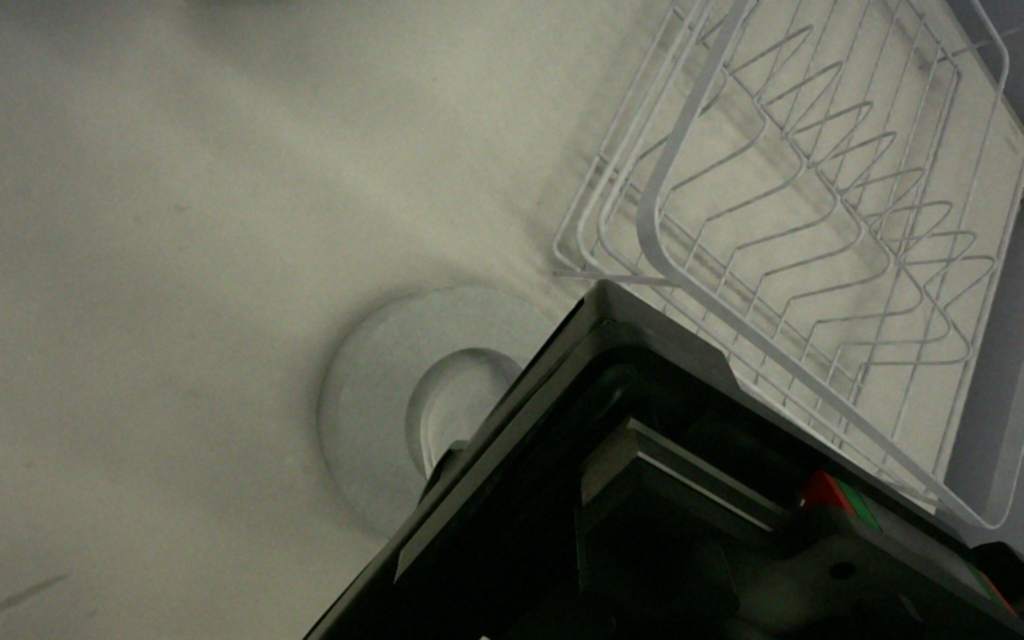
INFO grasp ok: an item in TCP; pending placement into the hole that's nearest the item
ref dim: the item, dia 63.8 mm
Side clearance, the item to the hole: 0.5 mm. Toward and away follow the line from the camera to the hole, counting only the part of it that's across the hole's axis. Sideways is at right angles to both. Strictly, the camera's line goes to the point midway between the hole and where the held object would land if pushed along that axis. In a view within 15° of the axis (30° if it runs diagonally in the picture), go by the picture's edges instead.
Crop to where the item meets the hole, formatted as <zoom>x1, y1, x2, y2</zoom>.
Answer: <zoom>260, 260, 590, 590</zoom>
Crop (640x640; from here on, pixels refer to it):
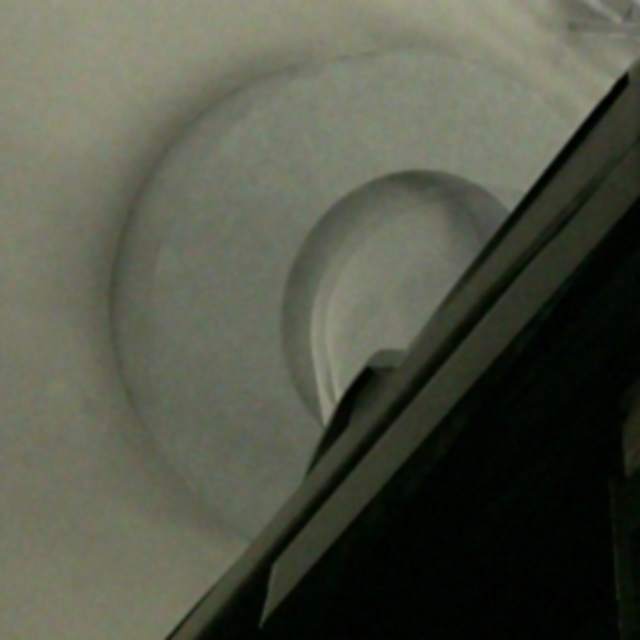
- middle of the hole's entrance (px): [418, 312]
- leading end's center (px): [466, 329]
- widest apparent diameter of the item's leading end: 308 px
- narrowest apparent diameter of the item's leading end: 280 px
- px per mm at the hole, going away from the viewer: 3.9
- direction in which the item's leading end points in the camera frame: [-0.12, -0.25, 0.96]
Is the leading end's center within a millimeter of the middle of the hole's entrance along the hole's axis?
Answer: no
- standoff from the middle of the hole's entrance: 24.5 mm
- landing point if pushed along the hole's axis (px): [416, 312]
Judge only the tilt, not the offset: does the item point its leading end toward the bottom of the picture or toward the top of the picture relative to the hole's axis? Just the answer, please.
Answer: up
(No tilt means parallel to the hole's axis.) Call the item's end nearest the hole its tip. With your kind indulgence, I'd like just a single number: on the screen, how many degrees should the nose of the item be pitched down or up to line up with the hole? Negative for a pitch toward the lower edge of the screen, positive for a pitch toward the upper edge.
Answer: -22°
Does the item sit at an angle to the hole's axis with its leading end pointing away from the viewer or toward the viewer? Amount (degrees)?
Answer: away, 15 degrees
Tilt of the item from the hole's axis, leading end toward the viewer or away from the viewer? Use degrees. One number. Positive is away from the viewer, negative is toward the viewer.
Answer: 15
